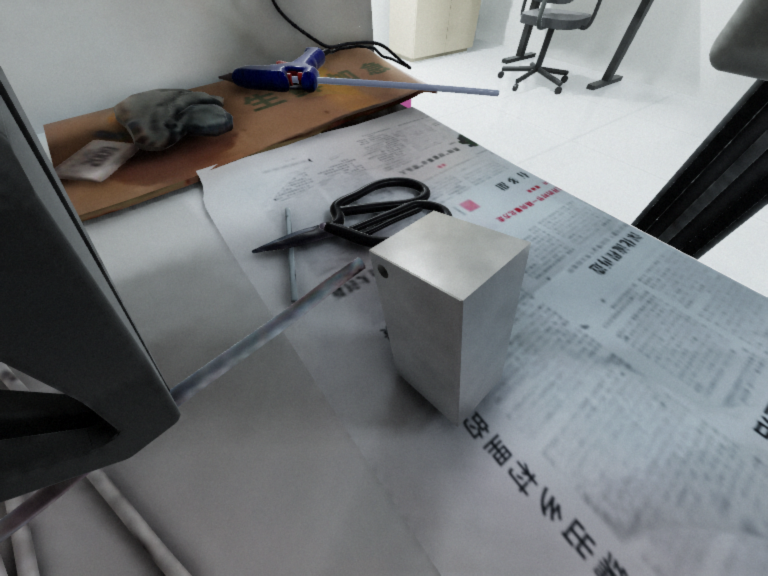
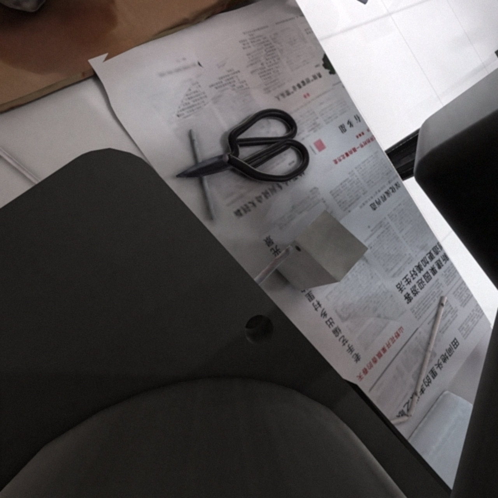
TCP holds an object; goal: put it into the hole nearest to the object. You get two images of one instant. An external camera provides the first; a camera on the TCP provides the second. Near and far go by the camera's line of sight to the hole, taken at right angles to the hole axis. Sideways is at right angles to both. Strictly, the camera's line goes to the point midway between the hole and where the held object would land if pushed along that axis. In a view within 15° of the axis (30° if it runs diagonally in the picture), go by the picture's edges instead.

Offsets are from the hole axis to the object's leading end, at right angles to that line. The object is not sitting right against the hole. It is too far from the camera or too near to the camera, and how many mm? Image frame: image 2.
Too near to the camera, by 5.9 mm.
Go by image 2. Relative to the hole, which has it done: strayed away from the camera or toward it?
toward
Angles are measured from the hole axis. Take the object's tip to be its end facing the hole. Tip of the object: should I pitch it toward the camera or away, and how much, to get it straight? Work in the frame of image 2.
Away, 6°
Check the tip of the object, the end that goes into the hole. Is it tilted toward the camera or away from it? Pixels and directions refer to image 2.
Toward the camera
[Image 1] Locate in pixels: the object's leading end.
(361, 262)
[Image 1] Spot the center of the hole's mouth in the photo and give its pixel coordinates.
(382, 271)
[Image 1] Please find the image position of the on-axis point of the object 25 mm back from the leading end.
(303, 306)
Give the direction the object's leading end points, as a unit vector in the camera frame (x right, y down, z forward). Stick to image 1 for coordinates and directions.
[0.72, -0.59, 0.35]
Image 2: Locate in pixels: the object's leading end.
(291, 247)
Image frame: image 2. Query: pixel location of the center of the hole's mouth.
(297, 248)
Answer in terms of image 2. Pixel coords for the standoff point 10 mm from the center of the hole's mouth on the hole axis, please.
(288, 257)
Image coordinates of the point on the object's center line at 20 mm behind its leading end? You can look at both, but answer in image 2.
(271, 267)
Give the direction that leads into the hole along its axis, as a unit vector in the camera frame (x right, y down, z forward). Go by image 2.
[0.72, -0.64, 0.25]
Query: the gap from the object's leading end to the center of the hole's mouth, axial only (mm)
5.7
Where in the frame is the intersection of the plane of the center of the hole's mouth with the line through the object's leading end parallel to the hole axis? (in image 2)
(297, 242)
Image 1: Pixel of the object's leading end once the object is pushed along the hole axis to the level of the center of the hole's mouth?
(374, 255)
